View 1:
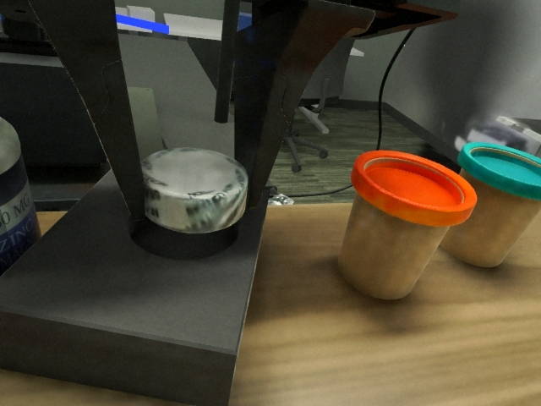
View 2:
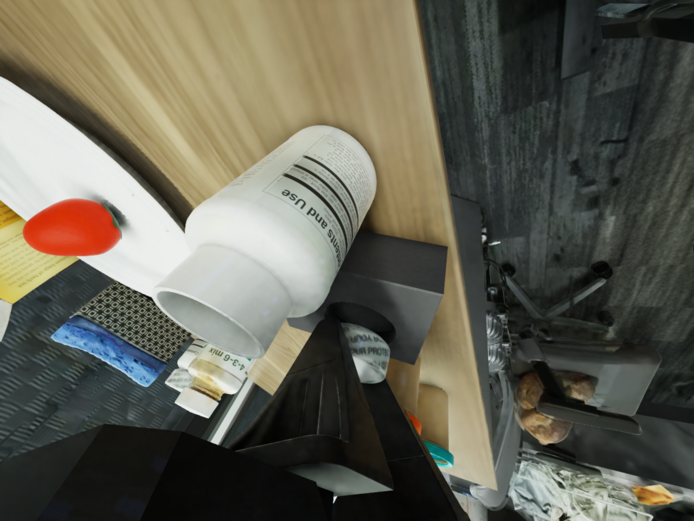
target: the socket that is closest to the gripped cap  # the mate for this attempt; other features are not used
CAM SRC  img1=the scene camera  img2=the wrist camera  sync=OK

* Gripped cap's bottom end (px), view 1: (193, 206)
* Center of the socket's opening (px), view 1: (185, 222)
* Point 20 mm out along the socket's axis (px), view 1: (187, 178)
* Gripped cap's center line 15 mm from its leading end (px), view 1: (196, 171)
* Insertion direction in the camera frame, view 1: [-0.15, 0.82, 0.54]
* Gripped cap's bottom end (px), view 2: (355, 339)
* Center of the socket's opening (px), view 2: (358, 325)
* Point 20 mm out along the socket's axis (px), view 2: (347, 358)
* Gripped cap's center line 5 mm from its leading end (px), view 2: (353, 348)
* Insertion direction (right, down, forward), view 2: [0.33, -0.69, 0.65]
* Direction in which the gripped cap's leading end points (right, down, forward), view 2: [0.29, -0.70, 0.65]
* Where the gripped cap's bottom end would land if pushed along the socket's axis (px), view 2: (359, 328)
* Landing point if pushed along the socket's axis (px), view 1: (193, 222)

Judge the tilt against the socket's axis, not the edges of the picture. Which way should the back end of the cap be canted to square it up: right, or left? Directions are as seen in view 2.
It should be canted left.

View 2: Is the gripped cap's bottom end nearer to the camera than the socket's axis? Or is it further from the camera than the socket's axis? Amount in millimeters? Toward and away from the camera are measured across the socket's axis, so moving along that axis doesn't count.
Further, 2.5 mm

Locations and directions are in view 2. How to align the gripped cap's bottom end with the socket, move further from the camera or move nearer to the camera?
Nearer
